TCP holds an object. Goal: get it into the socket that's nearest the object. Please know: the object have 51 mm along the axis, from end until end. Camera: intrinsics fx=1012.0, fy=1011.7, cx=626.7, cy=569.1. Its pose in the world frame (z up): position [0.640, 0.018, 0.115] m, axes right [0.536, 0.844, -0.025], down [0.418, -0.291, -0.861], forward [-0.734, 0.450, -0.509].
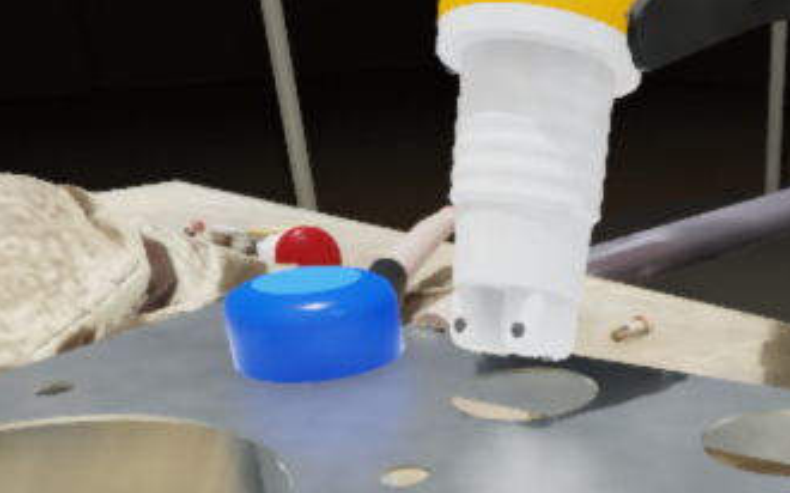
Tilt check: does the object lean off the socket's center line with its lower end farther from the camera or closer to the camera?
closer
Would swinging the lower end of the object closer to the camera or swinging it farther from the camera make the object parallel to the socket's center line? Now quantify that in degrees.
20.4° farther
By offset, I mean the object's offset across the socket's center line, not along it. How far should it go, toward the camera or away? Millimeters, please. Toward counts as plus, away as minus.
-6.2 mm
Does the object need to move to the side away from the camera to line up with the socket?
Yes
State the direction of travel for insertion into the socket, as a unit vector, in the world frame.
[0.00, 0.00, -1.00]
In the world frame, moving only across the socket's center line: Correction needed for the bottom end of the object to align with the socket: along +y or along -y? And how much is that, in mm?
4.1 mm +y
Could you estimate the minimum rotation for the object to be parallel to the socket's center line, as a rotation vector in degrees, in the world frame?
[18, 14, 0]
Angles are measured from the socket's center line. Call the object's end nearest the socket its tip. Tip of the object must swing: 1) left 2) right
2
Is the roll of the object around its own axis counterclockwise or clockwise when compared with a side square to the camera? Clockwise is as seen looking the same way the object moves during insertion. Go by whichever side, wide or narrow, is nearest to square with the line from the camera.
clockwise
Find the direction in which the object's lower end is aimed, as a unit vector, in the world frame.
[0.23, -0.31, -0.92]
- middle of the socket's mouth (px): (524, 392)
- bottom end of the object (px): (510, 356)
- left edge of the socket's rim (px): (451, 397)
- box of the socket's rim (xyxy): [451, 367, 597, 420]
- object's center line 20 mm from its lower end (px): (525, 206)
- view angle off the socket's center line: 69.6°
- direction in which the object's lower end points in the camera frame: [-0.12, 0.98, 0.16]
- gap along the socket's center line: 7.7 mm
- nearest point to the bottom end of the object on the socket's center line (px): (520, 341)
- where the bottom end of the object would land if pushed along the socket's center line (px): (515, 408)
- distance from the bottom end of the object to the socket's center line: 6.4 mm
